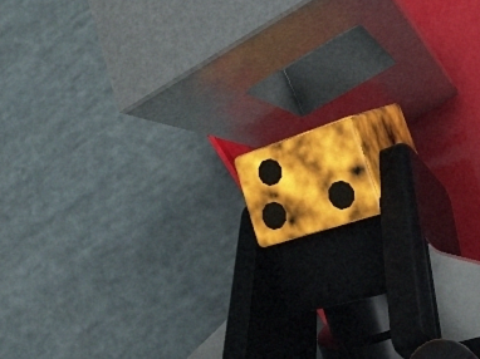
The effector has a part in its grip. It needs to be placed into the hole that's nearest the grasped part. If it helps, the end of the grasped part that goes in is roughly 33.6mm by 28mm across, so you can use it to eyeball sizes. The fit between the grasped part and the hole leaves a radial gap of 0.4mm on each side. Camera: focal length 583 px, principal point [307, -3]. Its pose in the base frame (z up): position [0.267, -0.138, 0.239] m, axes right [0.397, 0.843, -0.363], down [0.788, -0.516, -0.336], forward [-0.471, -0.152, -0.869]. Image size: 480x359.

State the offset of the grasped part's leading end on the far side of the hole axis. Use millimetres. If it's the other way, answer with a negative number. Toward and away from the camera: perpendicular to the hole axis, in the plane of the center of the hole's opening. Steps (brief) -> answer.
Leading end at [321, 128], hole at [327, 75]
Gap along the axis ≈ 11.1 mm
Pushed straight in, it lands at [301, 84]
Its miss has a component of 2.8 px to the near side
Scale that way ≈ 1.53 px/mm
Offset = 2.8 / 1.53 = 1.8 mm
Answer: -1.8
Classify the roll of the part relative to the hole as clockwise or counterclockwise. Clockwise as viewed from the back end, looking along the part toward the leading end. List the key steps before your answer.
Across its leading end, its midline runs from [269, 146] to [378, 107]
Matched to the hole, that would run from [265, 148] to [380, 107]
So it's rolled about 9° counterclockwise
Answer: Counterclockwise
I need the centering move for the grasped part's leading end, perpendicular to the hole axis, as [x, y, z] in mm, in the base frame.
[0.0, 5.6, -3.2]
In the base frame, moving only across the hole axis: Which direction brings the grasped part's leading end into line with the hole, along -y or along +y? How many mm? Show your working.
Move right ≈ 6.2 mm, along [0.00, 0.97, -0.23]
Move to the far side ≈ 1.8 mm, along [0.00, -0.23, -0.97]
y: 6.2 × 0.97 + 1.8 × -0.23 = 5.6 mm
Answer: +y, 5.6 mm
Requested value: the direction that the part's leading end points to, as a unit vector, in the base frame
[-0.96, 0.17, 0.22]
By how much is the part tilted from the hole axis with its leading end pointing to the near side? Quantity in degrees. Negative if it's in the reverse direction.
15
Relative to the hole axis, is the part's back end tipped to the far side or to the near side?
Far side
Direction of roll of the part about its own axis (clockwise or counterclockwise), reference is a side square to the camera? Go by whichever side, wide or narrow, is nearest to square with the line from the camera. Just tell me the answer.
Counterclockwise
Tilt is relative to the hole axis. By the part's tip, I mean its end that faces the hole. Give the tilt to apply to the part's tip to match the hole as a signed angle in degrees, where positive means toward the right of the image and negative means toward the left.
-6°
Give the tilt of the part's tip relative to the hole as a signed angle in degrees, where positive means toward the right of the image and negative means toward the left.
+6°
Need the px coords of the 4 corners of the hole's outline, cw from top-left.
[242, 91], [359, 22], [397, 62], [302, 117]
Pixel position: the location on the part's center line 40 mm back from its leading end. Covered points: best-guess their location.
[385, 317]
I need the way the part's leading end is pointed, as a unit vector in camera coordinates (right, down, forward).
[-0.32, -0.92, 0.24]
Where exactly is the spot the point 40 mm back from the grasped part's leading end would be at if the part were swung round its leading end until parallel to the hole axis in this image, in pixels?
[408, 317]
